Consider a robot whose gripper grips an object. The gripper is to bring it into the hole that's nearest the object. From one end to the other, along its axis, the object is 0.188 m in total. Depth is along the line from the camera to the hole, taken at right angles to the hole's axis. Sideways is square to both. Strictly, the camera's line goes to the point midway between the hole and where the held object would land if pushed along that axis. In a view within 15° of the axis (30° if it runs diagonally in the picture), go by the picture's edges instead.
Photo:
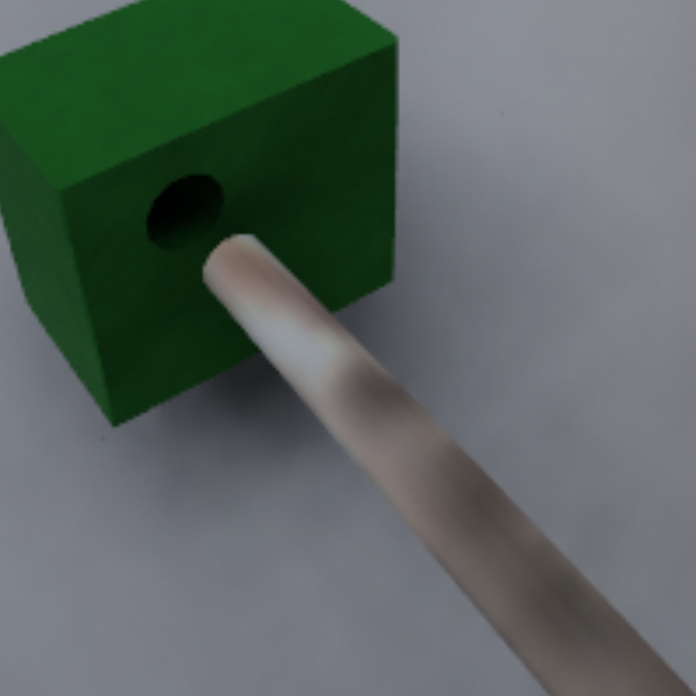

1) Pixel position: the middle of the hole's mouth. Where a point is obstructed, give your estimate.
(185, 212)
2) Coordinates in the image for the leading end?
(232, 262)
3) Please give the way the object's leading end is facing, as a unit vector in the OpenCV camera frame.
[-0.48, -0.56, 0.67]
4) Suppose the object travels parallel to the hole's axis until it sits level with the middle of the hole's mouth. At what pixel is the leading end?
(208, 236)
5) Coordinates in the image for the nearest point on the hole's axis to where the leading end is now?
(209, 237)
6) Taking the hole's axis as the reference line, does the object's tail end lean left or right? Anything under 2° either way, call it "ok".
ok
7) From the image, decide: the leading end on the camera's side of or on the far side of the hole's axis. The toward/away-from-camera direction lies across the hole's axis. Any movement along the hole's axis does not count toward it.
far side
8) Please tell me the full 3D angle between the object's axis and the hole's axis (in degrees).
1.3°
